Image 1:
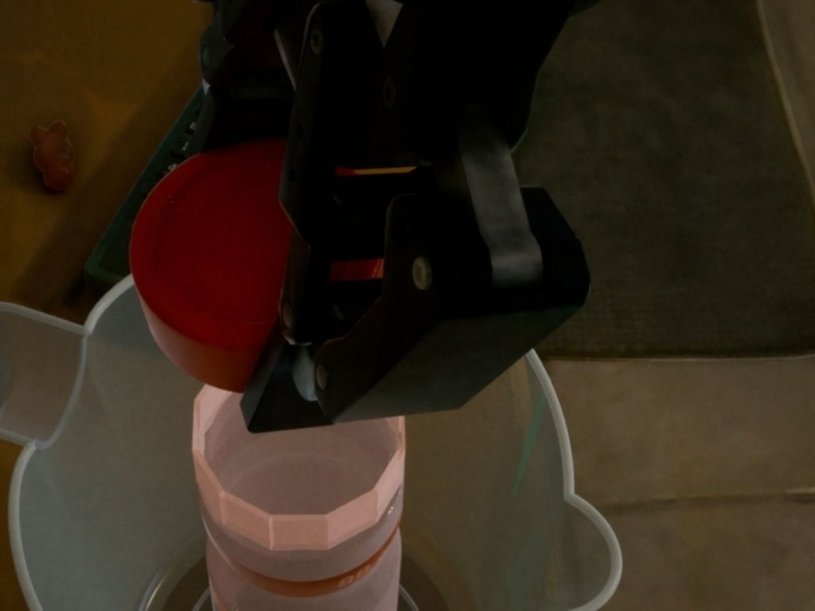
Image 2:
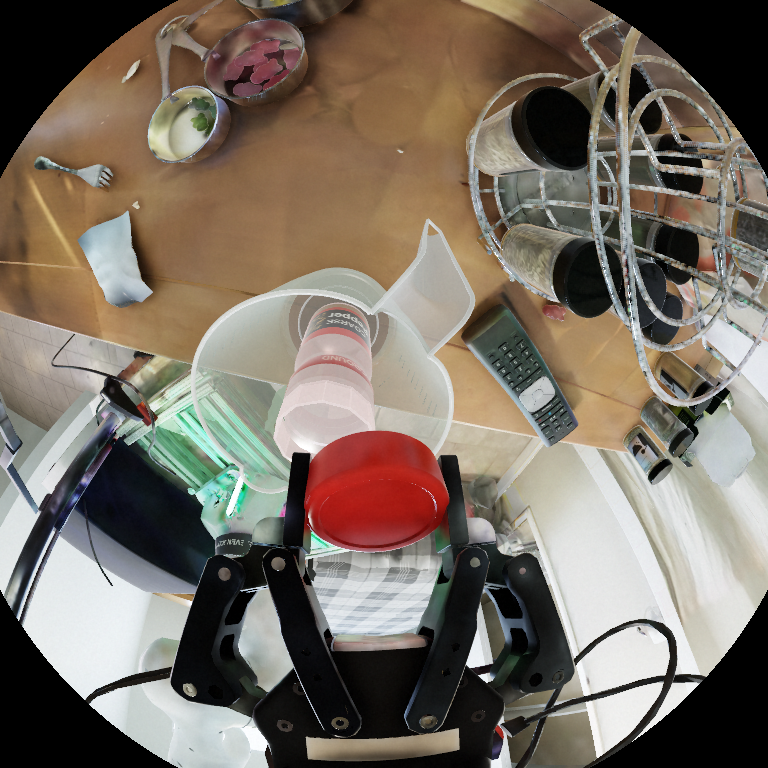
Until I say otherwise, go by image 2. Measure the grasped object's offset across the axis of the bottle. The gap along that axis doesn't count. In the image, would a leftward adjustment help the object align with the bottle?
Yes

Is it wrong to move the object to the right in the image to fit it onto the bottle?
Yes

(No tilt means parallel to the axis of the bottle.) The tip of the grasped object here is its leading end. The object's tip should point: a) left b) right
b

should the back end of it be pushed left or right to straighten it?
left

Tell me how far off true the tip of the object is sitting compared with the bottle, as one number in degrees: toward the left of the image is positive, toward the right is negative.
2°

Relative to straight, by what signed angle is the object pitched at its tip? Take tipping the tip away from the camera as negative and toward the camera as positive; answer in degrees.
-5°
